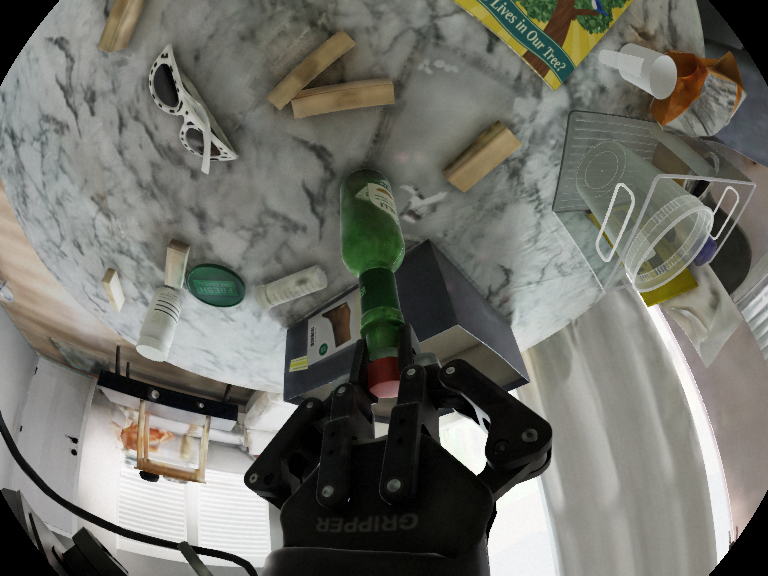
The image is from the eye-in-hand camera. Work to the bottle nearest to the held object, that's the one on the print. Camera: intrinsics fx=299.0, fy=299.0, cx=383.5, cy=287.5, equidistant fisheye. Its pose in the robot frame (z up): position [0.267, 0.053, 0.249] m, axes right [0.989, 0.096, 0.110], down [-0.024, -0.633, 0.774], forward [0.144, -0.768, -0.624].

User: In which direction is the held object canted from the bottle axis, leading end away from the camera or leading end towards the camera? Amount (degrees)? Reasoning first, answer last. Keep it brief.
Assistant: If it were straight, the held object would be seen about 66° from end-on
It's seen about 62° from end-on
Its rear end leans 66 - 62 = 4° towards the camera, so its leading end points away from the camera
Answer: 4° away

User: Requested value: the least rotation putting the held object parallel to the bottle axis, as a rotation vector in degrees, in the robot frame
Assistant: [5, 2, 0]

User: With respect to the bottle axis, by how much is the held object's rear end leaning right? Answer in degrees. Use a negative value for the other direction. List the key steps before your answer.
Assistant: Leading end at x=388, y=366
10 mm back along its center line: x=390, y=382
If it were straight, that would be at x=390, y=383
The difference has a component of 0.3 px left
At about 1.84 px/mm, that's 0.3 / 1.84 = 0.2 mm
Its rear end leans asin(0.2 / 10) = 1° that way, so its leading end points right
Answer: -1

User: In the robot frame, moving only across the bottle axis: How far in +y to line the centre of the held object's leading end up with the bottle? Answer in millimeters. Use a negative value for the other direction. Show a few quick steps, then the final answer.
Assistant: Move right ≈ -0.3 mm, along [0.99, 0.16, 0.00]
Move away from the camera ≈ -0.7 mm, along [0.16, -0.99, 0.00]
y: -0.3 × 0.16 + -0.7 × -0.99 = 0.6 mm
Answer: +0.6

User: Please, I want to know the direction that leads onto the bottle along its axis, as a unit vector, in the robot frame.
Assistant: [0.00, 0.00, -1.00]

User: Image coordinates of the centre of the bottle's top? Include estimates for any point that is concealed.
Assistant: x=386, y=355

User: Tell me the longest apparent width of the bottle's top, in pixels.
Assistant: 36

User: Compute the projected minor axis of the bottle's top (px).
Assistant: 15

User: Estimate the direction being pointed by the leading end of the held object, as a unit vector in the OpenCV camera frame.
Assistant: [-0.09, -0.72, 0.69]

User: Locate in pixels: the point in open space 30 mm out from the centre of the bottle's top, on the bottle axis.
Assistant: x=392, y=405

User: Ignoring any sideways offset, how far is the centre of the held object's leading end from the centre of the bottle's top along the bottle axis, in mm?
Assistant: 7.0 mm

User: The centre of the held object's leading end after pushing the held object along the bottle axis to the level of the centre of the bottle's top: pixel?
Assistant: x=387, y=355
